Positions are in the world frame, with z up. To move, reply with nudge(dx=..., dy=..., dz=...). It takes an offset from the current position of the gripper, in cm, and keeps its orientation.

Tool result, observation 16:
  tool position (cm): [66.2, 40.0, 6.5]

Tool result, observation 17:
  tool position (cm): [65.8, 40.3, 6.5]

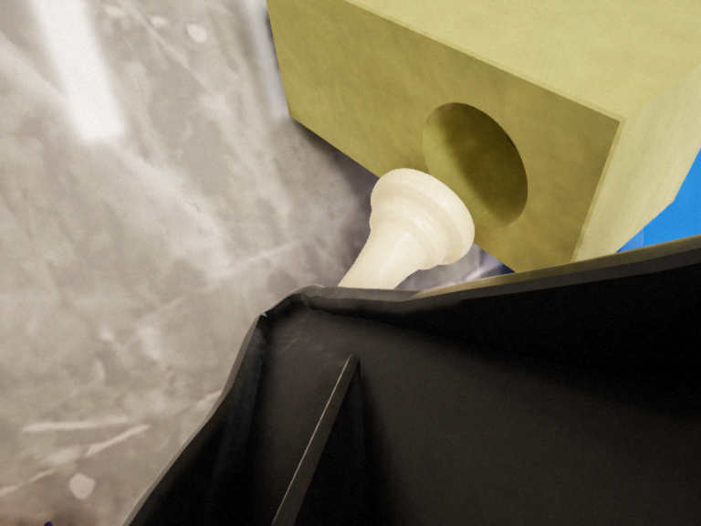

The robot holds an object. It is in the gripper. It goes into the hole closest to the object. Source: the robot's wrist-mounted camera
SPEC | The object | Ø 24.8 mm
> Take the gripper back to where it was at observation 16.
nudge(dx=0.4, dy=-0.3, dz=0.0)
